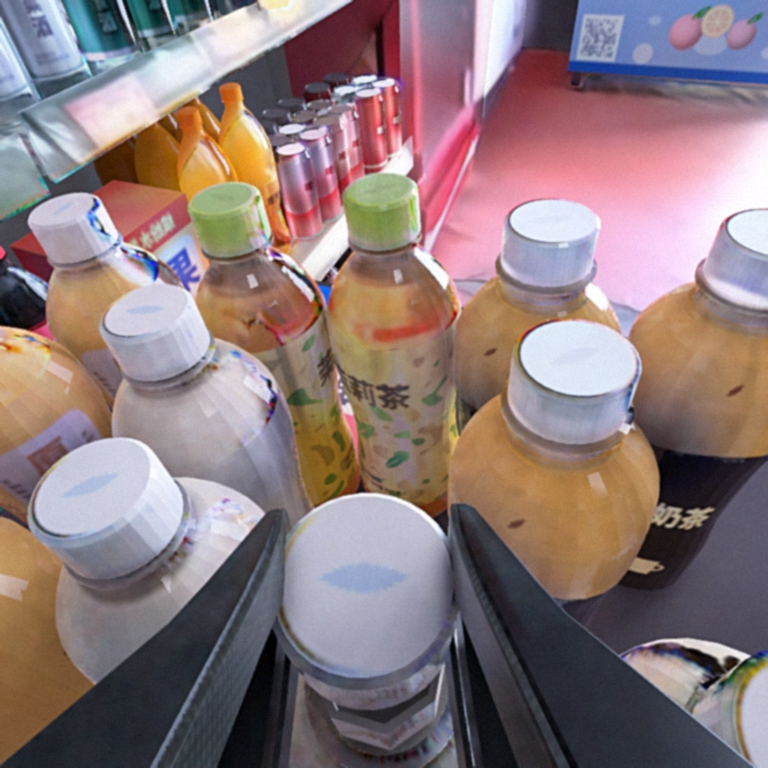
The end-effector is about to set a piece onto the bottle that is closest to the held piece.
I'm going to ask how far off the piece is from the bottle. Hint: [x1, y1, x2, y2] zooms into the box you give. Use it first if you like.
[190, 378, 580, 768]
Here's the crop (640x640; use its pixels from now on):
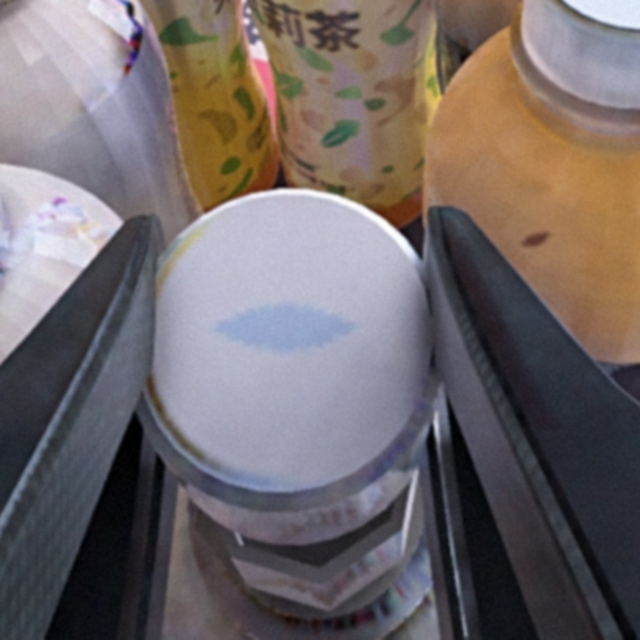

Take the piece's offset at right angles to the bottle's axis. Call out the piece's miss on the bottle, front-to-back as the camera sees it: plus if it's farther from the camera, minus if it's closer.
+5 mm
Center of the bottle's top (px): [308, 450]
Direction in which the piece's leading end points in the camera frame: [0.04, 0.63, 0.78]
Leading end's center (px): [295, 385]
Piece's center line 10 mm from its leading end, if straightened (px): [287, 348]
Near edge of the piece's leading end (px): [329, 541]
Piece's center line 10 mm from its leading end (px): [289, 355]

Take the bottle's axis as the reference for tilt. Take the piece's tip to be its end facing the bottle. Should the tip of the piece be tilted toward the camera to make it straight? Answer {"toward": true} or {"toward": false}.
{"toward": true}

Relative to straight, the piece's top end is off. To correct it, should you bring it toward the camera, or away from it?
away
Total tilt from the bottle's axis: 5 degrees
